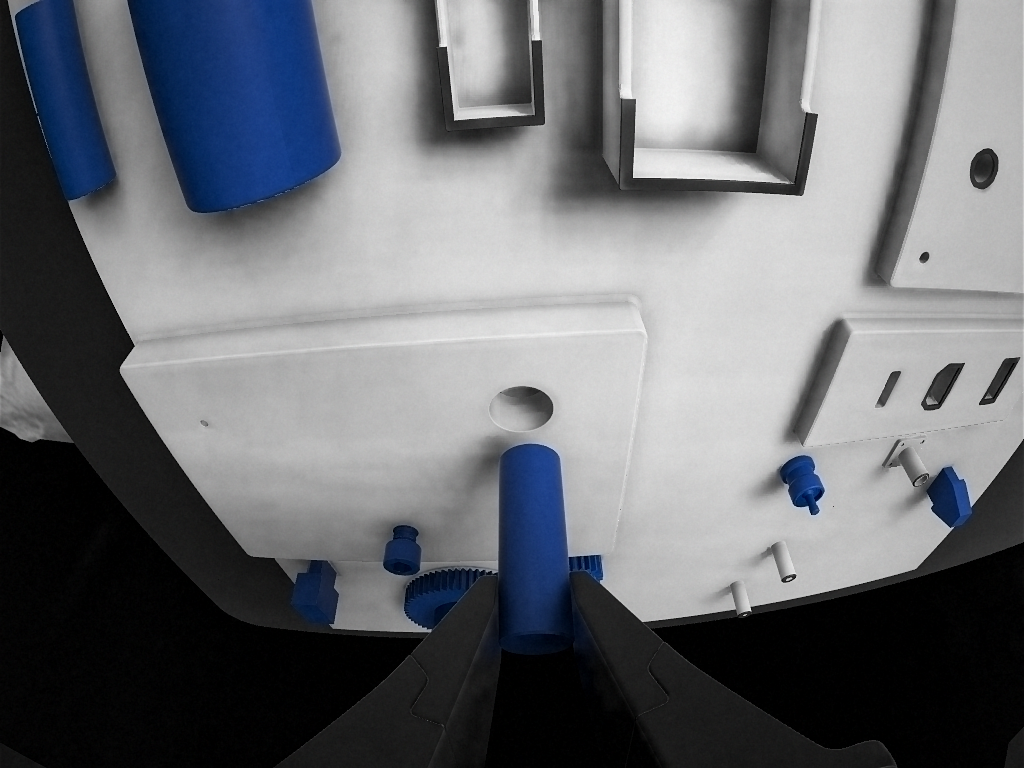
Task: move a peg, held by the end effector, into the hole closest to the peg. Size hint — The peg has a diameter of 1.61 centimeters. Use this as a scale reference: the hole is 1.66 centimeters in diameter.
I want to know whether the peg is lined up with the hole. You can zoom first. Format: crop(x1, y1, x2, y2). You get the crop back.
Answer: crop(370, 310, 740, 680)
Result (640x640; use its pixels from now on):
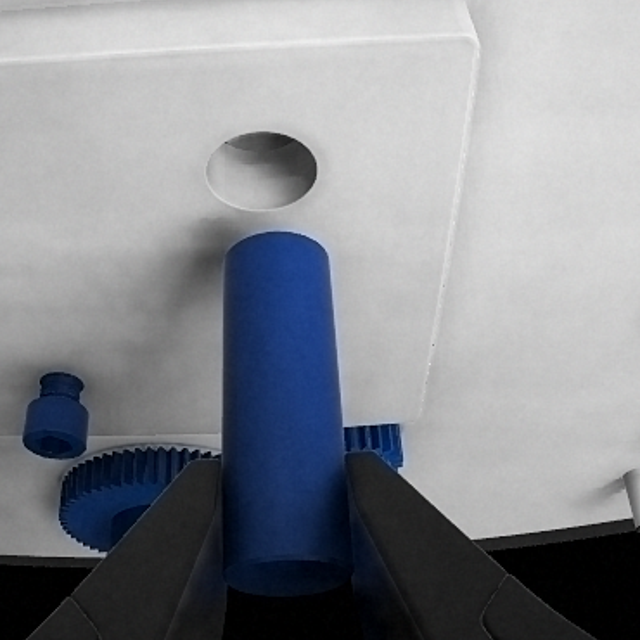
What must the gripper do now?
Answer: Shift the peg 1.6 mm left and 8.7 mm toward the camera. Then guide it straight in.
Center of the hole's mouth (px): [261, 173]
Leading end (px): [276, 262]
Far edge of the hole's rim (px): [263, 211]
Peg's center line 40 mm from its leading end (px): [285, 508]
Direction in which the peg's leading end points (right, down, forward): [-0.01, -0.69, 0.72]
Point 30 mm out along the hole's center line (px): [268, 335]
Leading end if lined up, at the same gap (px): [263, 225]
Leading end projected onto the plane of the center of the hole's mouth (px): [273, 211]
